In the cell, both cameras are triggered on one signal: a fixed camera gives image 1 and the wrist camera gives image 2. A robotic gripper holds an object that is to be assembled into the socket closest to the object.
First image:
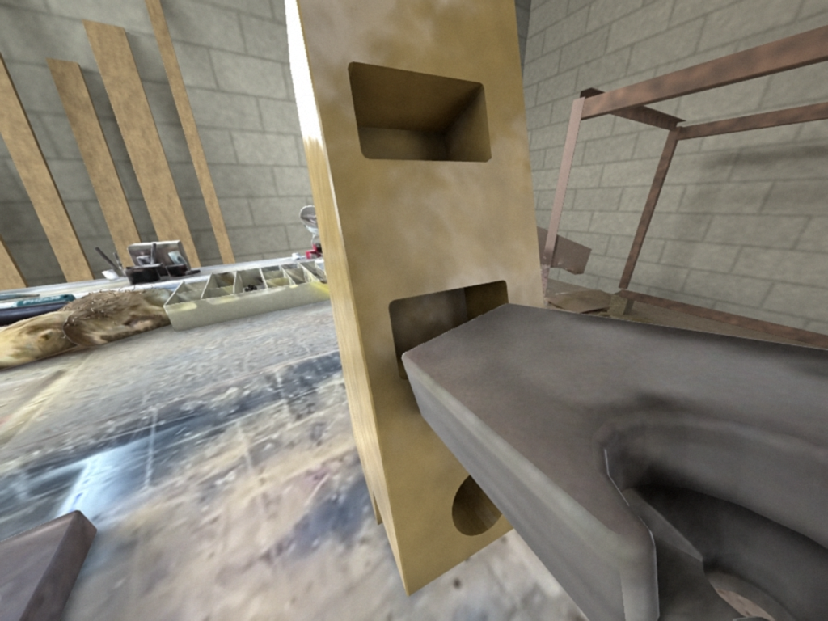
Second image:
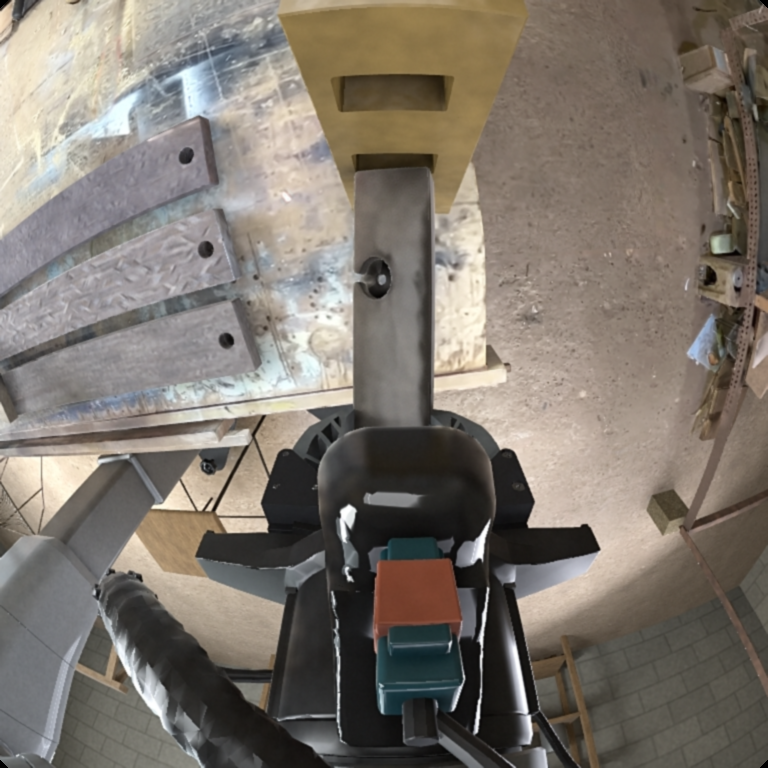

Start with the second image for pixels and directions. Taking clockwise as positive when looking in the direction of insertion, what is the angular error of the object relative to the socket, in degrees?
-12°
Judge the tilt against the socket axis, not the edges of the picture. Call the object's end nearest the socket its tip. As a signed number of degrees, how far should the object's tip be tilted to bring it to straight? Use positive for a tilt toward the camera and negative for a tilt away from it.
-4°
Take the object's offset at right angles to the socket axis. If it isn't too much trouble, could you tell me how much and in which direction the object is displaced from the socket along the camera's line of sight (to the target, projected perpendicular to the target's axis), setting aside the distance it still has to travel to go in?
10 mm away from the camera
